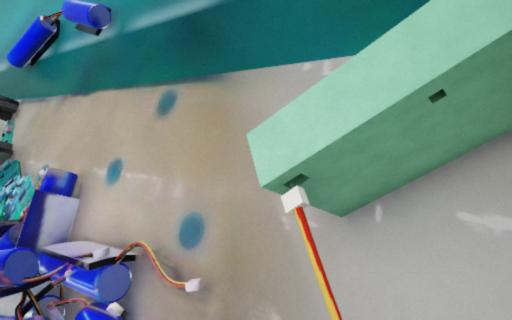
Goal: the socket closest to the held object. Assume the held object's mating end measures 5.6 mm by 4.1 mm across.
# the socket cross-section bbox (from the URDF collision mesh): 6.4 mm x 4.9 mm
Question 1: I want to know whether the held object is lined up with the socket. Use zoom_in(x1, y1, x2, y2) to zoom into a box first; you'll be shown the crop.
zoom_in(210, 150, 380, 320)
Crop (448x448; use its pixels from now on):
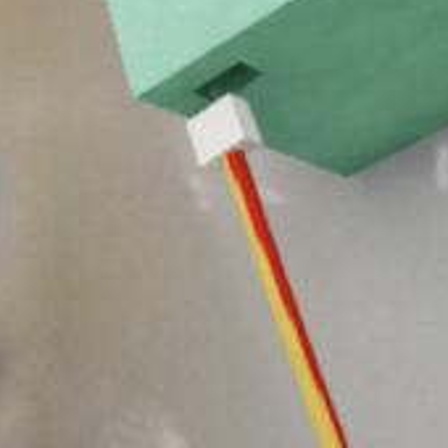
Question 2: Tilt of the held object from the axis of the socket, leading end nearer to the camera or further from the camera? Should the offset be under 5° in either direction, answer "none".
further
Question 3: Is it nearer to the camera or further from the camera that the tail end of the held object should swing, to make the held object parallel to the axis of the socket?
further
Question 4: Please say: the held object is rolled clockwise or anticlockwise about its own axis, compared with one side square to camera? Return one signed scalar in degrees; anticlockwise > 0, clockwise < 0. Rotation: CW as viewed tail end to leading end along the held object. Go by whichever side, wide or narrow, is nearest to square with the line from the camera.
+32.8
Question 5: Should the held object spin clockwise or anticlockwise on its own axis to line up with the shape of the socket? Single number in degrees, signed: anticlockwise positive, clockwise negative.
-3.3
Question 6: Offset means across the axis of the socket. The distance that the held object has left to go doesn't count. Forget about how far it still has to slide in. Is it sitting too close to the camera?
Yes
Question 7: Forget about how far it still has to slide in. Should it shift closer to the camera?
No
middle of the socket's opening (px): (228, 82)
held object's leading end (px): (218, 111)
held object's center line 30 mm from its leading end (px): (302, 415)
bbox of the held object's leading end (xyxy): [185, 91, 250, 131]
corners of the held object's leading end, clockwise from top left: (185, 120), (227, 91), (250, 102), (209, 131)
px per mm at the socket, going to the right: 9.8
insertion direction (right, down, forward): [-0.22, -0.82, 0.53]
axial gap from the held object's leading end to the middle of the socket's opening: 4 mm
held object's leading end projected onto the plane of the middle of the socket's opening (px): (207, 76)
